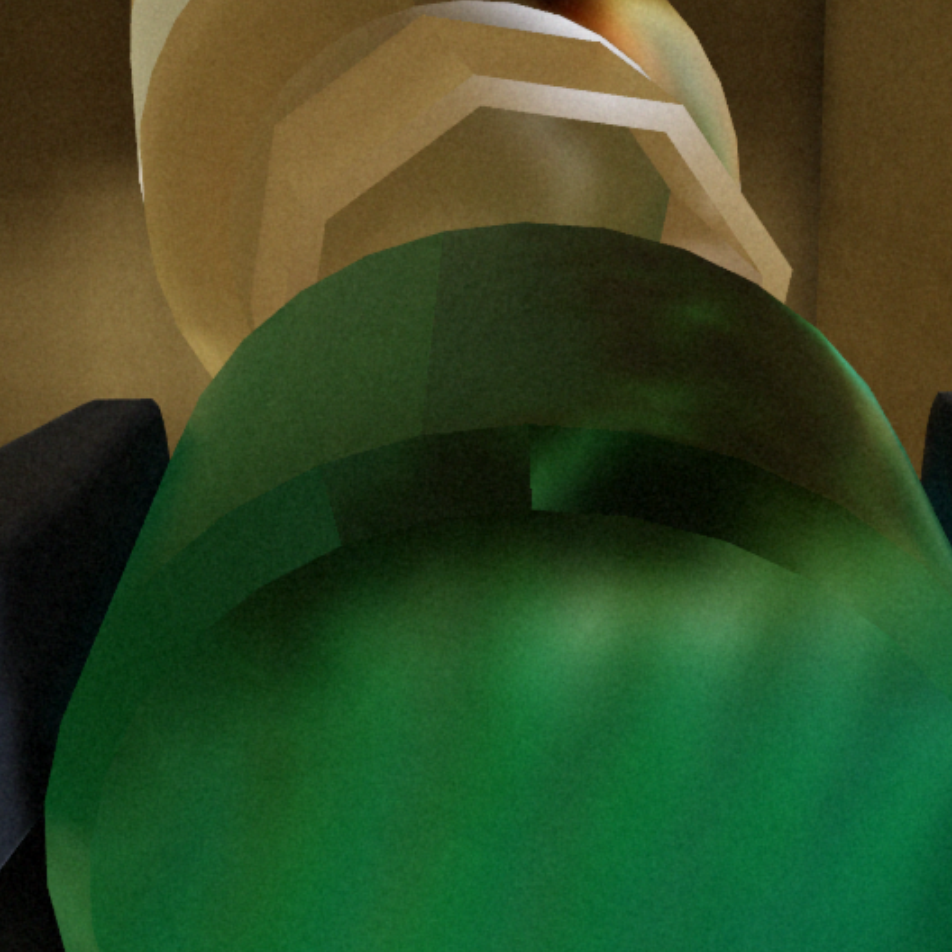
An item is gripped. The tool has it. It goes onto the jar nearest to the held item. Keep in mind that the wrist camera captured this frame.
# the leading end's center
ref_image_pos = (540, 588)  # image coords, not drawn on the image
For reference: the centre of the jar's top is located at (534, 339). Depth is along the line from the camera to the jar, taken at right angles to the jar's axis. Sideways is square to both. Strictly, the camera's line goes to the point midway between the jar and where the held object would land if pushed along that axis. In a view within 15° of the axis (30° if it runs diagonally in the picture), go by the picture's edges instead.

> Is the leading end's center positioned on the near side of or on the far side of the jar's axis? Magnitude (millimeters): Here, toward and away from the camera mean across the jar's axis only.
Far side, 2.6 mm

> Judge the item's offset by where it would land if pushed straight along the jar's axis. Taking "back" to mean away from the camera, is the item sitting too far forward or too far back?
too far back

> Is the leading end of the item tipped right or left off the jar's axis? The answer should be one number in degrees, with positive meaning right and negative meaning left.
10

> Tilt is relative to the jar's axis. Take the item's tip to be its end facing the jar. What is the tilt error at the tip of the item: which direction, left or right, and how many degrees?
Right, 10°

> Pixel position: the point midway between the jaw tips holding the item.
(544, 525)

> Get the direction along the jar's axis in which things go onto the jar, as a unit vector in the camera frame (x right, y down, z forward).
[-0.16, -0.36, 0.92]

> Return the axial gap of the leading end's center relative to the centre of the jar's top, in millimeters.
19.0 mm

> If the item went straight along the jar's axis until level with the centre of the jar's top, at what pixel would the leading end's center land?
(470, 425)

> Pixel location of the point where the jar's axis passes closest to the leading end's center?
(619, 485)

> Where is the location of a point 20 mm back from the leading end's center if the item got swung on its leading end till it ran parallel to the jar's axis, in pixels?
(656, 856)
